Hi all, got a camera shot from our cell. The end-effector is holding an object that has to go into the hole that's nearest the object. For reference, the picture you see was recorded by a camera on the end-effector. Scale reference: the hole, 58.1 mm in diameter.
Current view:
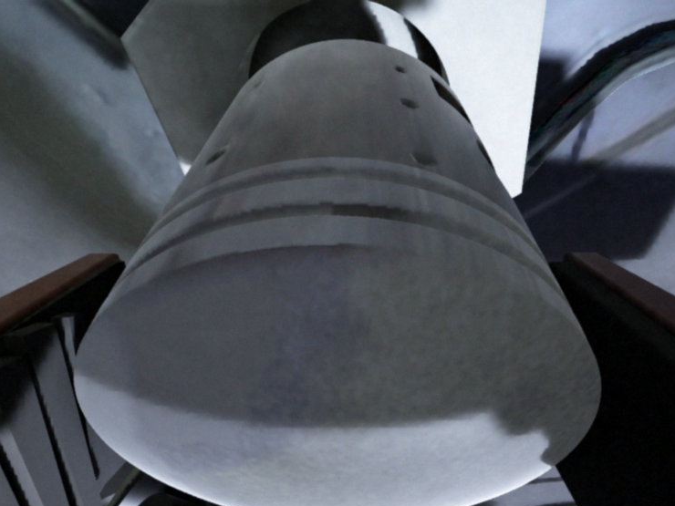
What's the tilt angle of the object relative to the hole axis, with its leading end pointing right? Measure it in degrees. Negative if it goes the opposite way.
-1.3
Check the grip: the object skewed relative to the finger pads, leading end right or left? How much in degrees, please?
0.2° right
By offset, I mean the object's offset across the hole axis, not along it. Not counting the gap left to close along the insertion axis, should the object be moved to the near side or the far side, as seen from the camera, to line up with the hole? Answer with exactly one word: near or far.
near
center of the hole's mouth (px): (341, 124)
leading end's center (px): (346, 178)
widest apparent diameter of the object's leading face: 256 px
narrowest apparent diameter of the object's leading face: 231 px
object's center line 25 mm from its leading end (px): (344, 247)
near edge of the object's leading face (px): (362, 39)
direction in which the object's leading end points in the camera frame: [0.02, -0.65, 0.76]
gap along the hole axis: 24.2 mm
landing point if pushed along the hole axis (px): (350, 133)
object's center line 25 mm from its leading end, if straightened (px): (341, 247)
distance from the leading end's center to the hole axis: 3.4 mm
